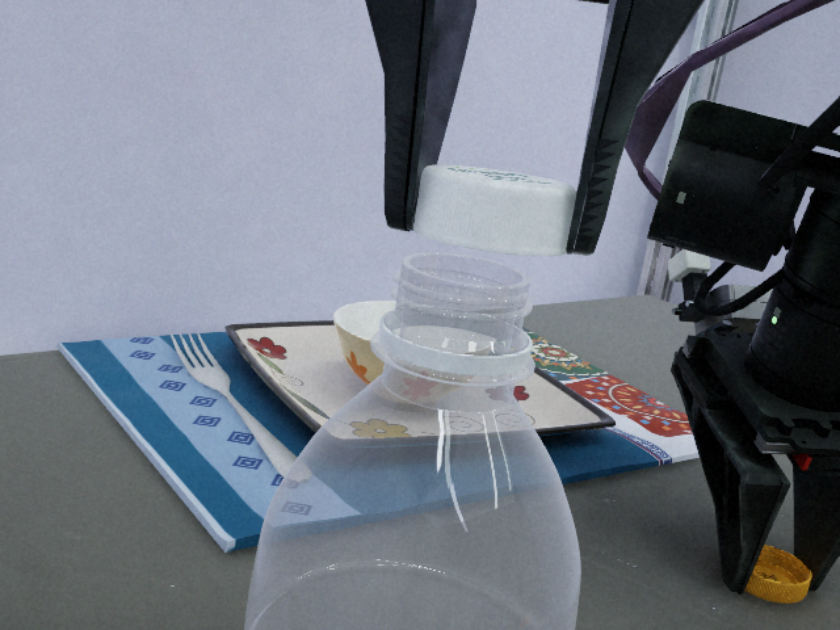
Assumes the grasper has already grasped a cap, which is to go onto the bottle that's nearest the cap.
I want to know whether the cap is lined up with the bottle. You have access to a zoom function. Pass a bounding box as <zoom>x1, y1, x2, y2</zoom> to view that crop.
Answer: <zoom>370, 40, 650, 320</zoom>
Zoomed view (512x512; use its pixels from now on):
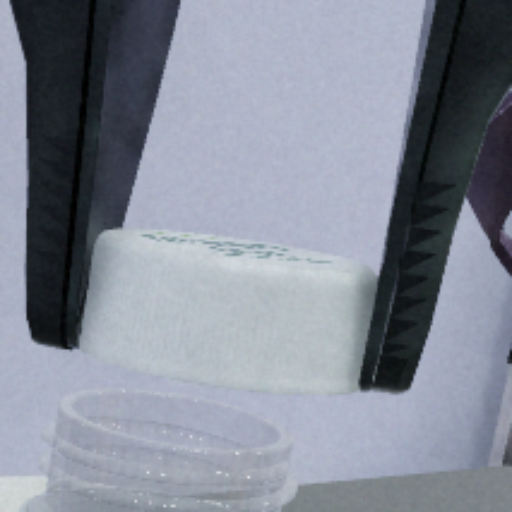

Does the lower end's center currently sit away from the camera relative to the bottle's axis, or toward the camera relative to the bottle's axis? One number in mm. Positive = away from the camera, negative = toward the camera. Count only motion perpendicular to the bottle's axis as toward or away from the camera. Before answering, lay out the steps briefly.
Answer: Lower end at [220, 365], bottle at [176, 418]
Gap along the axis ≈ 5.3 mm
Pushed straight on, it lands at [212, 413]
Its miss has a component of 9.8 px away from the camera
Scale that way ≈ 2.08 px/mm
Offset = 9.8 / 2.08 = 4.7 mm
=> +4.7

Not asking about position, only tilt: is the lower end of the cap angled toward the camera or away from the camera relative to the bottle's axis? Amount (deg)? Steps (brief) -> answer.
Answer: Lower end at [220, 365]
10 mm back along its center line: [234, 271]
If it were straight, that would be at [235, 272]
The difference has a component of 0.6 px away from the camera
At about 1.32 px/mm, that's 0.6 / 1.32 = 0.5 mm
Its tail end leans asin(0.5 / 10) = 3° that way, so its lower end points toward the camera
=> toward, 3°

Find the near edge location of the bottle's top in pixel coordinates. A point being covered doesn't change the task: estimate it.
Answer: [170, 446]

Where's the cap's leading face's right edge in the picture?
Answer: [363, 385]

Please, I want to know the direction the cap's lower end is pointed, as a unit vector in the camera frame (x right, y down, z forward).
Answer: [-0.13, 0.96, 0.23]
